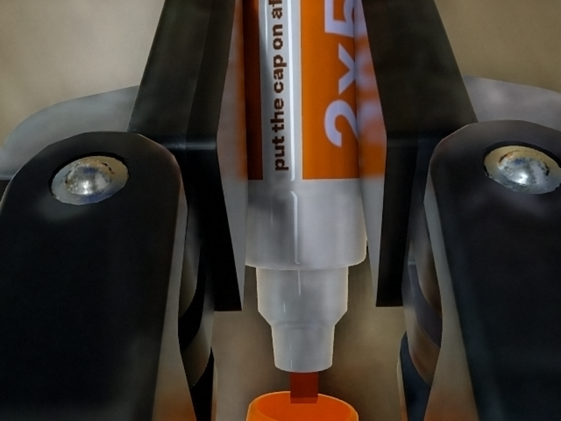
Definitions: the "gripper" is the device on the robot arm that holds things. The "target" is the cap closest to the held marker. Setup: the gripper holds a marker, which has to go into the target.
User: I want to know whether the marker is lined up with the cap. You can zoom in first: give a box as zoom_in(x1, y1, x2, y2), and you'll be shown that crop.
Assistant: zoom_in(120, 121, 420, 421)
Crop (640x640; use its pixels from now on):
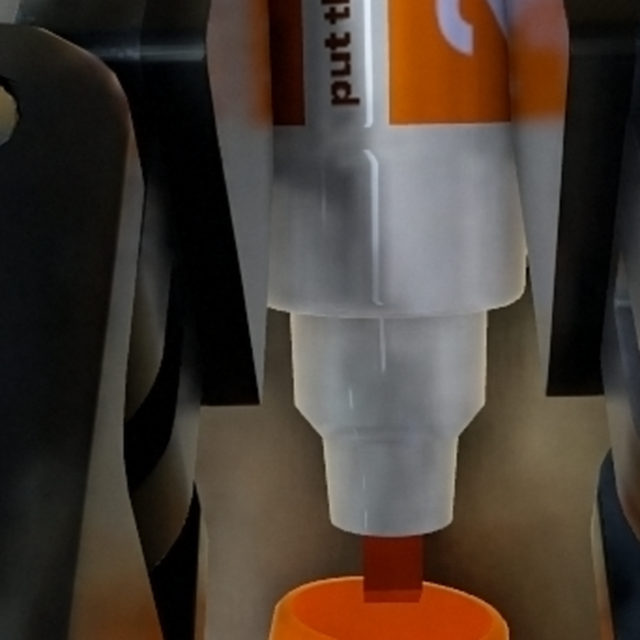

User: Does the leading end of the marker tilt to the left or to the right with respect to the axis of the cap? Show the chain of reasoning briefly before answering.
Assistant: Leading end at (392, 611)
30 mm back along its center line: (385, 113)
If it were straight, that would be at (429, 114)
The difference has a component of 43.9 px to the left
At about 16.91 px/mm, that's 43.9 / 16.91 = 2.6 mm
Its tail end leans asin(2.6 / 30) = 5° that way, so its leading end points to the right
=> right

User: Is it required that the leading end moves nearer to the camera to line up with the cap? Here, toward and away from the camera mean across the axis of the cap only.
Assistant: no
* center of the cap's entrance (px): (391, 612)
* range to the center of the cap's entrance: 9.5 cm
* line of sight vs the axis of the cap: 71 degrees
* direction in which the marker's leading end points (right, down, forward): [0.02, 1.00, 0.06]
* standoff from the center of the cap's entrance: 1.9 mm
